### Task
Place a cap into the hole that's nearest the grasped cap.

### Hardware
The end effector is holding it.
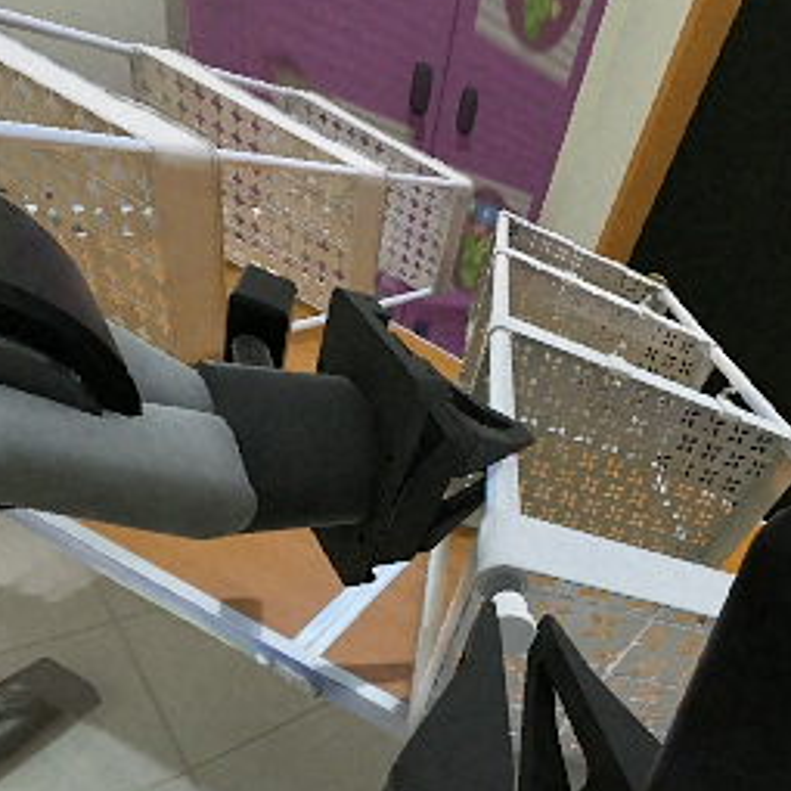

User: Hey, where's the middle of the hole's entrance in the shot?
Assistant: [502, 586]

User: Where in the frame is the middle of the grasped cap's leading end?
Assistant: [507, 604]

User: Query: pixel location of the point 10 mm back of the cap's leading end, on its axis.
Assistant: [508, 623]

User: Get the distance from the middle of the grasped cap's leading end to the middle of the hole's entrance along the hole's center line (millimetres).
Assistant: 8.5

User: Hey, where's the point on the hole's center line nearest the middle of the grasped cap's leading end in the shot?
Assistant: [502, 603]
